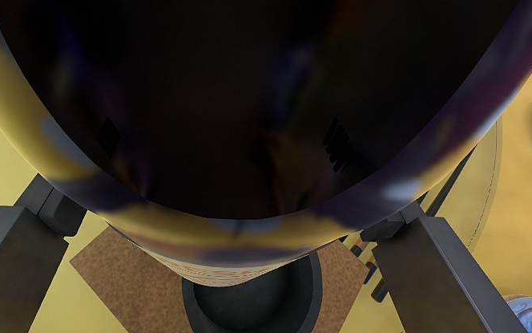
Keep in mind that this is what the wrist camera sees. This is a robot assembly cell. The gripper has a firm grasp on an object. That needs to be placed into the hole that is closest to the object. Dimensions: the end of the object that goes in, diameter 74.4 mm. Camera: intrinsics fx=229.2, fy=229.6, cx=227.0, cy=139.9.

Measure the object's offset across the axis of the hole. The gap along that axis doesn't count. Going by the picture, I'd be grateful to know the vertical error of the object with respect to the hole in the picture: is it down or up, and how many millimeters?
Up, 34.1 mm

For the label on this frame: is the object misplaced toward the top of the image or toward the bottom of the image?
Top

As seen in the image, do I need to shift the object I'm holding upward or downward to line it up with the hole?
downward

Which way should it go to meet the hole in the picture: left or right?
Right

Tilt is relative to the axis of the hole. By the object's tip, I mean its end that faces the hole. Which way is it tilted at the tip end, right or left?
right

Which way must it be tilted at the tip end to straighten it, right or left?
left

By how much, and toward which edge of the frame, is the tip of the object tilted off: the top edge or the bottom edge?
12° toward the bottom edge
